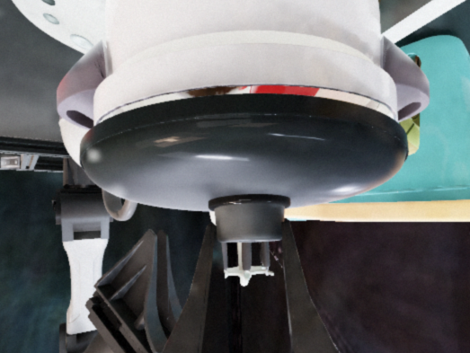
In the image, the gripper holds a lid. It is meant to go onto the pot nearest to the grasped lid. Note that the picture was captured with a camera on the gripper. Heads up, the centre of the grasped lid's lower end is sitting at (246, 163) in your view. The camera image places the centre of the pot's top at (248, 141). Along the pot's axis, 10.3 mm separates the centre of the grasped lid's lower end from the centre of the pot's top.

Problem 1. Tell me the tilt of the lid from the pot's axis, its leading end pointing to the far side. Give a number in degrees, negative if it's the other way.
6.5
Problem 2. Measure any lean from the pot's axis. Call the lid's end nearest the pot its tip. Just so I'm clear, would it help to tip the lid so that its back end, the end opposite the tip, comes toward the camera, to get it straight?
No
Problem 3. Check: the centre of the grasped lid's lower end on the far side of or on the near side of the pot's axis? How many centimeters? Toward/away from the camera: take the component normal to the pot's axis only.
near side, 0.58 cm
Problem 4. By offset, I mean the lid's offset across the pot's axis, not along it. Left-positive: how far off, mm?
1.1 mm
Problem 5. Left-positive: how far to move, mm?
-1.1 mm
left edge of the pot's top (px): (109, 146)
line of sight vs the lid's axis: 73.8 deg
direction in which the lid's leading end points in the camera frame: [-0.04, -0.99, 0.14]
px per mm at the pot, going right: 2.3
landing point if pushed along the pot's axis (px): (245, 138)
